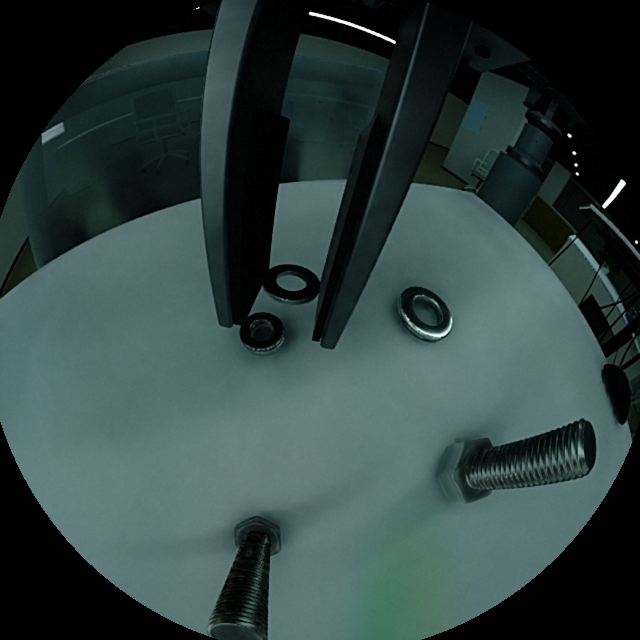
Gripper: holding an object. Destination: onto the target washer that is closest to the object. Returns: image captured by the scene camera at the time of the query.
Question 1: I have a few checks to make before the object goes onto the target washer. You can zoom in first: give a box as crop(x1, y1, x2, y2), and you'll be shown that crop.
crop(190, 240, 360, 410)
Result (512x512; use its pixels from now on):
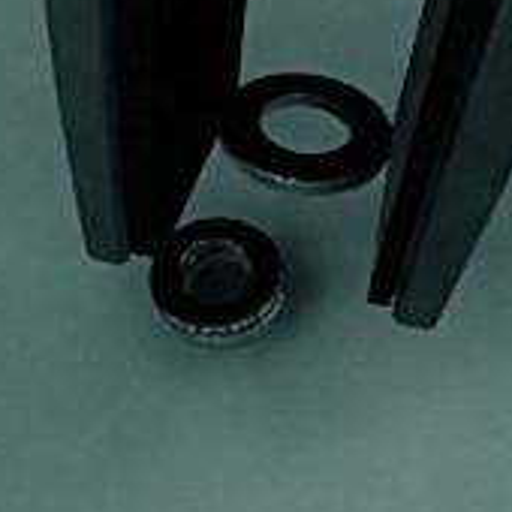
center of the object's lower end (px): x=304, y=135
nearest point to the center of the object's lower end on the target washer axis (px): x=207, y=145
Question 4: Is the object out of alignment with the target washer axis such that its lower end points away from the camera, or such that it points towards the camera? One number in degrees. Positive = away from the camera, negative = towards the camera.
-8.6
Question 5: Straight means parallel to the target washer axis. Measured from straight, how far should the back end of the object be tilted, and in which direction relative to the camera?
8.6°, toward the camera
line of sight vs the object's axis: 50.6°
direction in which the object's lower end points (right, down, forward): [-0.20, 0.66, 0.72]
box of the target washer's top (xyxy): [149, 215, 283, 333]
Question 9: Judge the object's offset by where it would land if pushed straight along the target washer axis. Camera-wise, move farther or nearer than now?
Nearer
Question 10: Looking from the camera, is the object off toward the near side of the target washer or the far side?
Far side
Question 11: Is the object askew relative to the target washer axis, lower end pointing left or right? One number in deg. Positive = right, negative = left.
-2.5
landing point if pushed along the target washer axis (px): x=291, y=262
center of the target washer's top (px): x=216, y=271
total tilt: 9.0°
